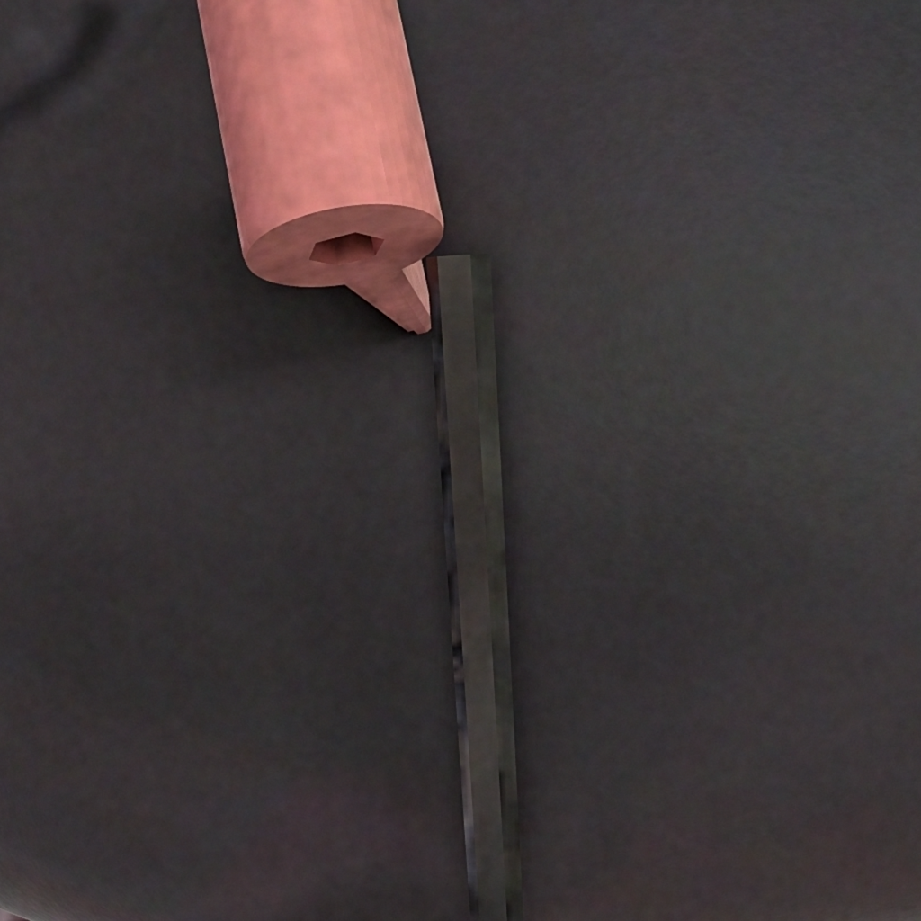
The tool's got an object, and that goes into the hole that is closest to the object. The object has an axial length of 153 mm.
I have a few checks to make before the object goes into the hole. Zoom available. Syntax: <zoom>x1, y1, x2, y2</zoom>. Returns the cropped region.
<zoom>170, 30, 670, 530</zoom>
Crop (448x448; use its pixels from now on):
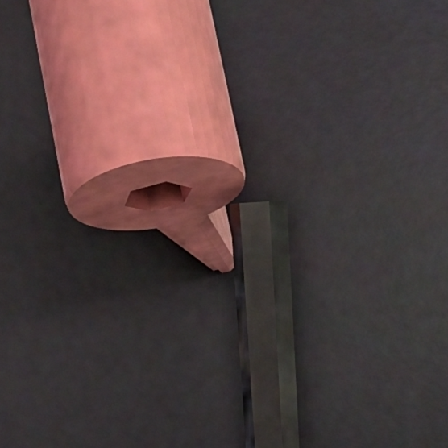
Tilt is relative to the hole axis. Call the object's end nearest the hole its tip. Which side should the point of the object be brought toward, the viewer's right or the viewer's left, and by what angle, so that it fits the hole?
The viewer's left, 8°
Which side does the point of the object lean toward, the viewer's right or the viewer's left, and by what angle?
The viewer's right, 8°
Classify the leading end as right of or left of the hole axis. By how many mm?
right, 9.1 mm
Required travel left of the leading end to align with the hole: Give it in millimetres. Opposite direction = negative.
9.1
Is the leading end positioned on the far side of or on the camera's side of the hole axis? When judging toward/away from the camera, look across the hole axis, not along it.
far side
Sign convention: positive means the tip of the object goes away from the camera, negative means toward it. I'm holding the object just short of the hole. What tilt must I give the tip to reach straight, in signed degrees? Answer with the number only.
20
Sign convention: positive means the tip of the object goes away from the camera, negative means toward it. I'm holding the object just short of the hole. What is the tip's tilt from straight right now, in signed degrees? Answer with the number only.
-20
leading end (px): (258, 202)
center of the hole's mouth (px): (158, 197)
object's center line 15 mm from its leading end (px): (266, 356)
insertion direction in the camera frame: [-0.20, -0.97, 0.11]
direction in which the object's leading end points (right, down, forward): [-0.06, -0.97, -0.23]
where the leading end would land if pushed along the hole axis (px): (254, 184)
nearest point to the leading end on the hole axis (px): (161, 215)
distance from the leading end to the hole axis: 9.3 mm
